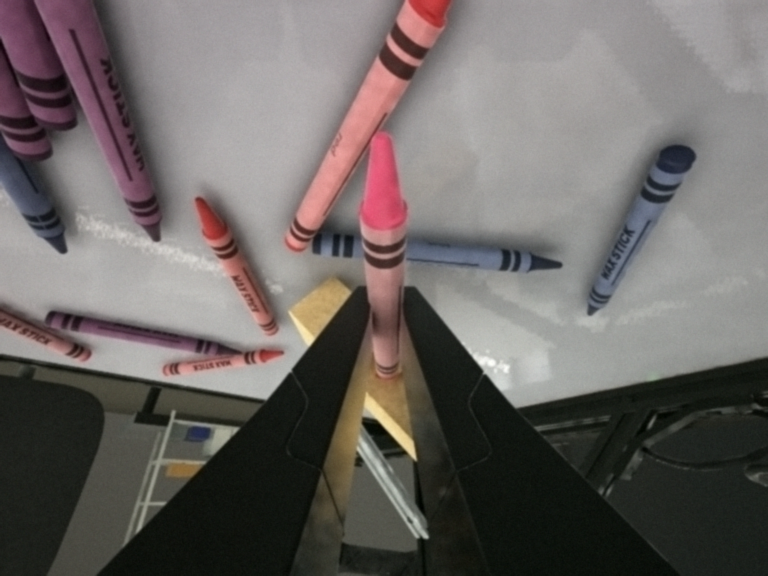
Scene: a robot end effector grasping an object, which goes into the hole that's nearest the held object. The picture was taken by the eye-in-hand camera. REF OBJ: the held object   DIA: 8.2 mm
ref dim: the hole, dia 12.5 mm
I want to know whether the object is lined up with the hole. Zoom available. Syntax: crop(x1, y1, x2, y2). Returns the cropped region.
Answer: crop(330, 310, 430, 410)
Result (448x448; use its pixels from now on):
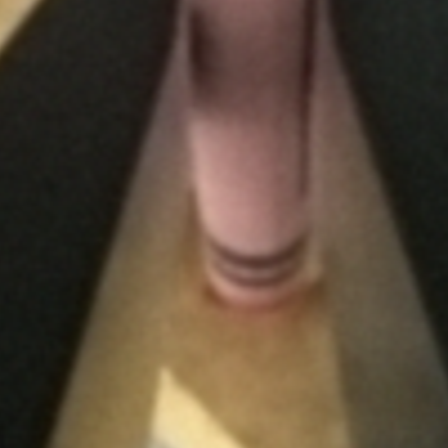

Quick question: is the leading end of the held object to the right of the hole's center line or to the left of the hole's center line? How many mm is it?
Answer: Right, 0.3 mm

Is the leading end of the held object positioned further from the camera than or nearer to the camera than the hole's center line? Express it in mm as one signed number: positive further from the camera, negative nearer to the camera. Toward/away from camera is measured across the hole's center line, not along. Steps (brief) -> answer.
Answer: Leading end at (258, 266), hole at (252, 234)
Gap along the axis ≈ 1.2 mm
Pushed straight in, it lands at (258, 270)
Its miss has a component of 36.7 px nearer to the camera
Scale that way ≈ 12.06 px/mm
Offset = 36.7 / 12.06 = 3.0 mm
=> -3.0

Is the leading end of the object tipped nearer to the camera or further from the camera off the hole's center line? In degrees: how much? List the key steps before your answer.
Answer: Leading end at (258, 266)
30 mm back along its center line: (254, 105)
If it were straight, that would be at (248, 111)
The difference has a component of 5.4 px further from the camera
At about 14.57 px/mm, that's 5.4 / 14.57 = 0.4 mm
Its rear end leans asin(0.4 / 30) = 1° that way, so its leading end points nearer to the camera
=> Nearer, 1°
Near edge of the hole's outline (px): (257, 311)
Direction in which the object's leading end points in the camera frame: [0.02, 0.53, 0.85]
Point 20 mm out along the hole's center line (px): (246, 136)
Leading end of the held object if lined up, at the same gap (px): (252, 229)
